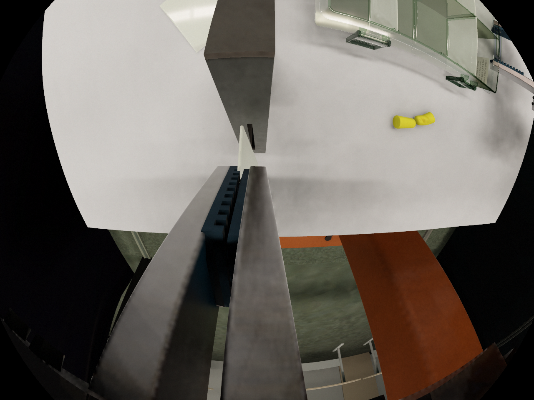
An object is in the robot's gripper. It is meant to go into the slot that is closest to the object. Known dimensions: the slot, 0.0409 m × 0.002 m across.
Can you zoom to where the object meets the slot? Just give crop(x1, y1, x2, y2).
crop(190, 80, 290, 180)
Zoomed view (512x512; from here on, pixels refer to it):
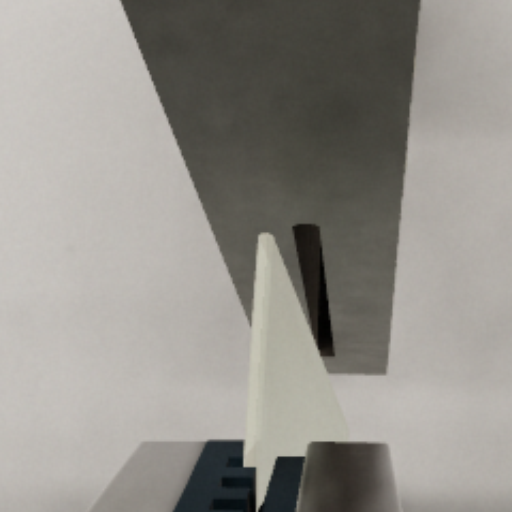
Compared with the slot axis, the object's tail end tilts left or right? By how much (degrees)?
left, 0.7°
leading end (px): (312, 343)
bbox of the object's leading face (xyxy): [260, 233, 346, 417]
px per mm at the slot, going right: 10.7
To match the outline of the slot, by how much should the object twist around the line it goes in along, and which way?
Clockwise, 7.3°.
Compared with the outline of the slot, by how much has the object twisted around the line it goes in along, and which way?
Anticlockwise, 7.3°.
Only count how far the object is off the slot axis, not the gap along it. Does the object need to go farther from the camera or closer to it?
Farther from the camera, by 4 mm.
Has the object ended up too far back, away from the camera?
No
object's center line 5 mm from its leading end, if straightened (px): (310, 398)
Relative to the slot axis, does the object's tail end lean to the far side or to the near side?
near side
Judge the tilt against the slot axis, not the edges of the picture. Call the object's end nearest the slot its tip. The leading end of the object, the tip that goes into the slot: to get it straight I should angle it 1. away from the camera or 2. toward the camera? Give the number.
2
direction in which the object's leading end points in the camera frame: [0.01, -0.99, 0.15]
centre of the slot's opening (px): (317, 303)
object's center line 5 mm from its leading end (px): (310, 395)
